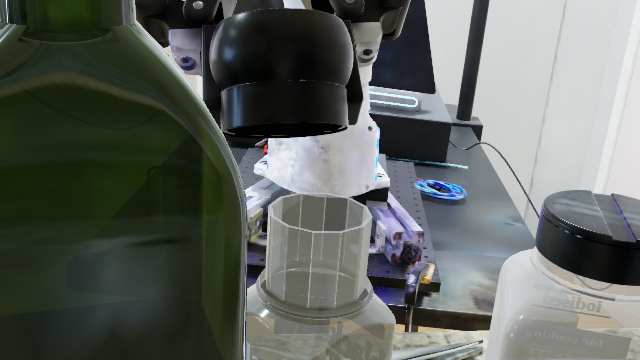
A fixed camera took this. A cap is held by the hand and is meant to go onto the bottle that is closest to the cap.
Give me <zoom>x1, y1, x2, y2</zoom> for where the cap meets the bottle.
<zoom>140, 30, 430, 320</zoom>
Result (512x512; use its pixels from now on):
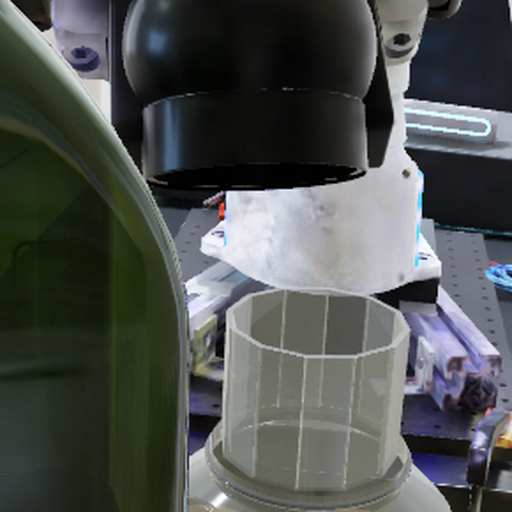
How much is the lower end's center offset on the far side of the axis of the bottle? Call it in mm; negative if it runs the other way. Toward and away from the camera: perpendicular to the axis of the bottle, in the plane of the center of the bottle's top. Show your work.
Lower end at [256, 178], bottle at [318, 319]
Gap along the axis ≈ 33.2 mm
Pushed straight on, it lands at [248, 324]
Its miss has a component of 8.5 px toward the camera
Scale that way ≈ 1.76 px/mm
Offset = 8.5 / 1.76 = 4.8 mm
So: -4.8
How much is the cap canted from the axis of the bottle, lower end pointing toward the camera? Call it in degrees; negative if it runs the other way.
23
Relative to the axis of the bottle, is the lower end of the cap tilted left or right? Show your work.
Lower end at [256, 178]
30 mm back along its center line: [249, 37]
If it were straight, that would be at [263, 35]
The difference has a component of 15.6 px left
At about 4.85 px/mm, that's 15.6 / 4.85 = 3.2 mm
Its top leans asin(3.2 / 30) = 6° that way, so its lower end points right
So: right
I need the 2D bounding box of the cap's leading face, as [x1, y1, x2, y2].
[143, 163, 367, 191]
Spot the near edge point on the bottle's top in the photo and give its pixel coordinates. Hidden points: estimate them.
[318, 358]
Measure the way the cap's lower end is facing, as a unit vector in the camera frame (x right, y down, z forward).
[0.05, 1.00, -0.04]
